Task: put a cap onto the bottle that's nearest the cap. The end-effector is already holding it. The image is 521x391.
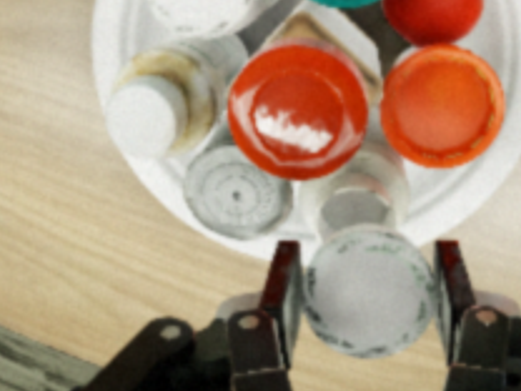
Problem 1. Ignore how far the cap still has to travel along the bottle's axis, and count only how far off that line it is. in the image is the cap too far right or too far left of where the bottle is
too far right

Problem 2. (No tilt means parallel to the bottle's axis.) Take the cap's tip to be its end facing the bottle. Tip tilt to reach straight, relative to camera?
20.0° toward the camera.

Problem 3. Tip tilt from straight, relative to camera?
20.0° away from the camera.
